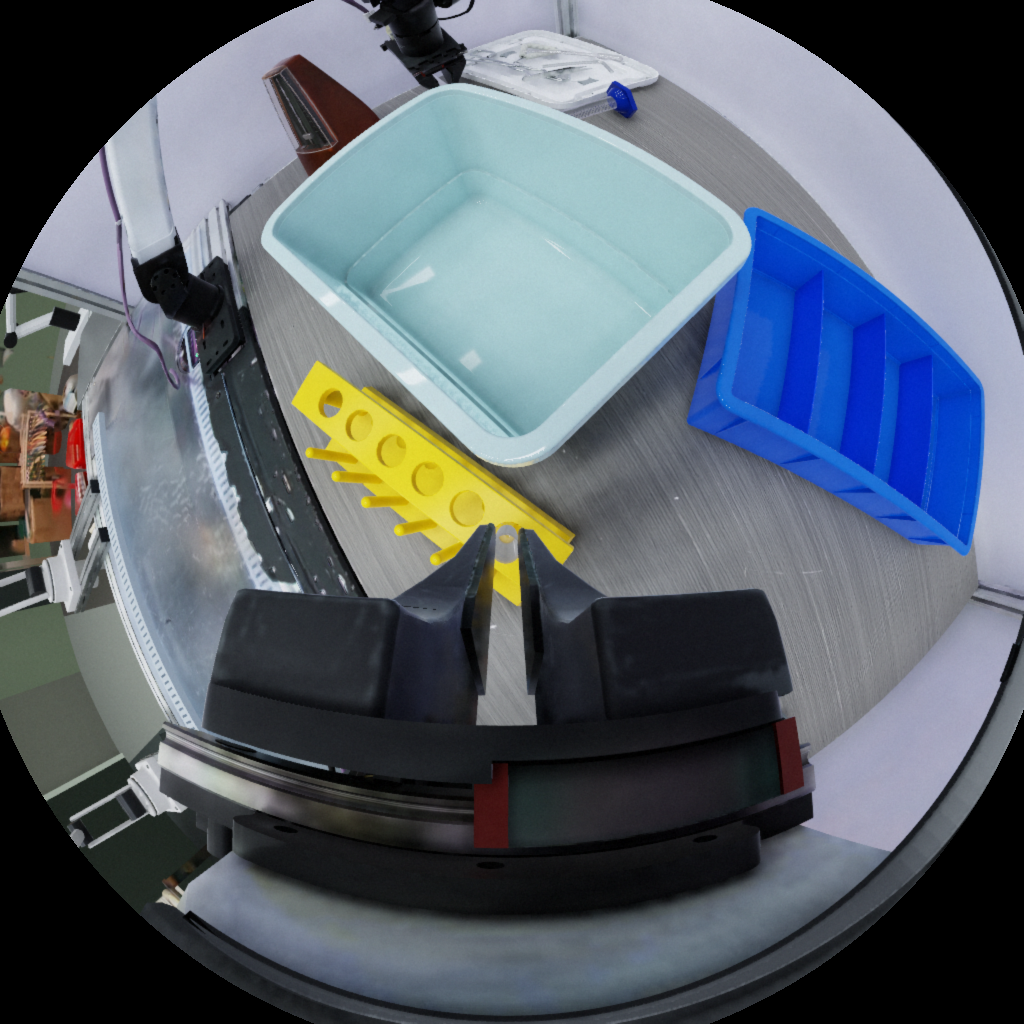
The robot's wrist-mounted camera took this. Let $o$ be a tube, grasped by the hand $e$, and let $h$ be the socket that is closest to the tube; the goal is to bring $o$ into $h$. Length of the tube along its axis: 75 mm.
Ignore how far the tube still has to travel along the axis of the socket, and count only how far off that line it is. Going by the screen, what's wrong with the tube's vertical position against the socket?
It's high

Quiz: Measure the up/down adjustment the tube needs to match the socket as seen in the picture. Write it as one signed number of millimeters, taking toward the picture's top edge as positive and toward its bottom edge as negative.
-4.3 mm

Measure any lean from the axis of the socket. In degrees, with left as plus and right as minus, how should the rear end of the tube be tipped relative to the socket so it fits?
+8°

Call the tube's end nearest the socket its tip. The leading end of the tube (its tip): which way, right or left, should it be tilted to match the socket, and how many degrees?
Right, 8°

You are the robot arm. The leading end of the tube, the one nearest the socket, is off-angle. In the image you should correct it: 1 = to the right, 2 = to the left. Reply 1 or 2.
1

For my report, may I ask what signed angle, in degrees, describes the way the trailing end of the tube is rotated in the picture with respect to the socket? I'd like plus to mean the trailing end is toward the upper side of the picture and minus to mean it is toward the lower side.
+2°

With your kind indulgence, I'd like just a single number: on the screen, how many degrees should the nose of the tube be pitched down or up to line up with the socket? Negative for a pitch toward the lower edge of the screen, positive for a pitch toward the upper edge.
+2°
